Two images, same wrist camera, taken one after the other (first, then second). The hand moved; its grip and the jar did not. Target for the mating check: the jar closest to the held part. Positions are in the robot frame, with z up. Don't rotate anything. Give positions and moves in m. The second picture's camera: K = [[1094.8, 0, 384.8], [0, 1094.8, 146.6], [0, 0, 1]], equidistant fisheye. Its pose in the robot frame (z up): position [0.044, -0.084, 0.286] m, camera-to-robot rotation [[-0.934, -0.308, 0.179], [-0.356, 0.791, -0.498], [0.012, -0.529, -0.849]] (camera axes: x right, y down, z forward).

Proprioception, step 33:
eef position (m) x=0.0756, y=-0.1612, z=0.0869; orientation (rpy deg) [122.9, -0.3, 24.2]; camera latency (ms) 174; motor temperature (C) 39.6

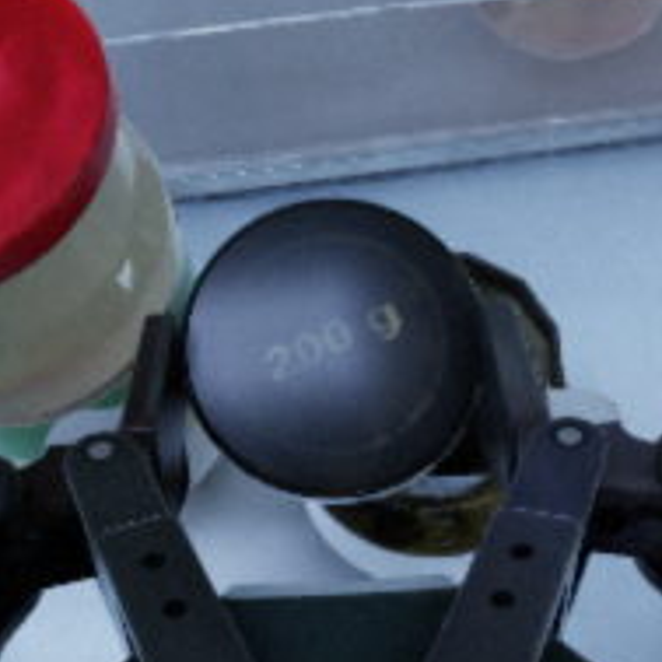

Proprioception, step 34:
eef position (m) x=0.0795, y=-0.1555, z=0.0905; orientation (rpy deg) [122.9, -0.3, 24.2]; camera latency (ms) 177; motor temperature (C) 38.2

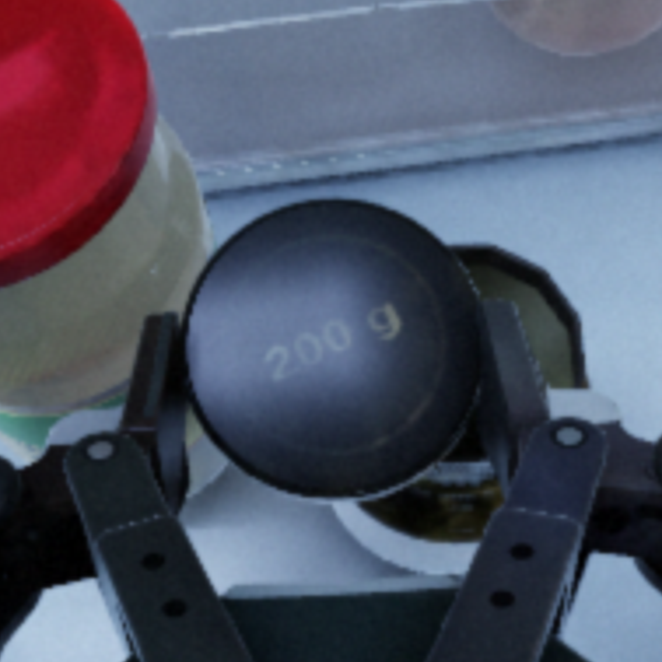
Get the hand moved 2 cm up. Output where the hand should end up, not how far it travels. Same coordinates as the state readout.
x=0.0795, y=-0.1555, z=0.1105

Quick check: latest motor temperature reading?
38.2 C
